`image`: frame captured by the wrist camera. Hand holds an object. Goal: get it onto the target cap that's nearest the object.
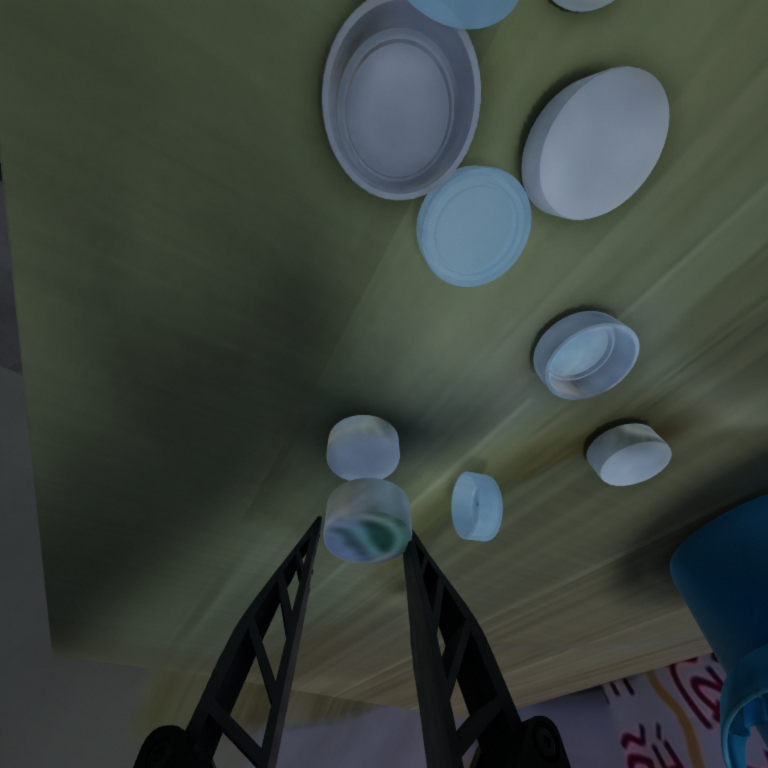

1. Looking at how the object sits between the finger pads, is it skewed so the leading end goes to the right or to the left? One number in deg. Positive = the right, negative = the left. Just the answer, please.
0.9
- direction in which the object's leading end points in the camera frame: [-0.03, -0.51, 0.86]
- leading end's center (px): (368, 505)
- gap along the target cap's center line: 23.4 mm

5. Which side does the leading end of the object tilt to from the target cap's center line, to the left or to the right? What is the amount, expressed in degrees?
right, 0.1 degrees
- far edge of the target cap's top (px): (362, 484)
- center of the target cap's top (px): (363, 460)
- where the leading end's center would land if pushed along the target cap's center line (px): (369, 460)
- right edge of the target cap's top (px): (399, 461)
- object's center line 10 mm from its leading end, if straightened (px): (368, 529)
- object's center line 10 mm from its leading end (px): (368, 528)

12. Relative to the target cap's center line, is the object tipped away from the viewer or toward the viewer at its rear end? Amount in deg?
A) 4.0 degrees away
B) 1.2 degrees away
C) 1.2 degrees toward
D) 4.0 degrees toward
D

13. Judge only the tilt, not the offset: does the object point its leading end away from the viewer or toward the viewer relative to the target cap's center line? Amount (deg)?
away, 4.0 degrees
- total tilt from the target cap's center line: 4.0 degrees
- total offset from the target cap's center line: 2.9 mm
